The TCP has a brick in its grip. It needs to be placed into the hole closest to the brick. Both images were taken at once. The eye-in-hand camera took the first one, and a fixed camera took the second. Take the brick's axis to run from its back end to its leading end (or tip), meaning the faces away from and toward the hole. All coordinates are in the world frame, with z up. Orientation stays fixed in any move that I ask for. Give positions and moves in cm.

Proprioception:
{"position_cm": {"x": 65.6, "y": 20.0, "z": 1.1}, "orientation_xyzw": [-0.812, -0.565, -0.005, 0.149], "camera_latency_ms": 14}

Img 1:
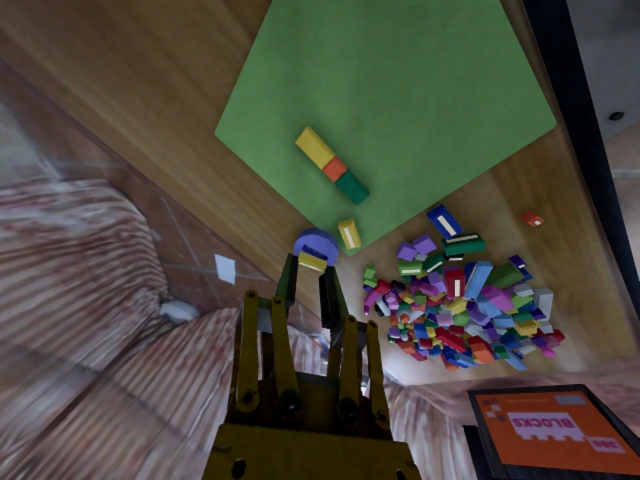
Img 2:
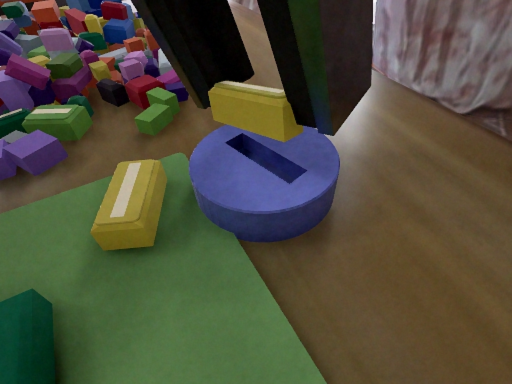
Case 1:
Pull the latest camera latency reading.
14 ms
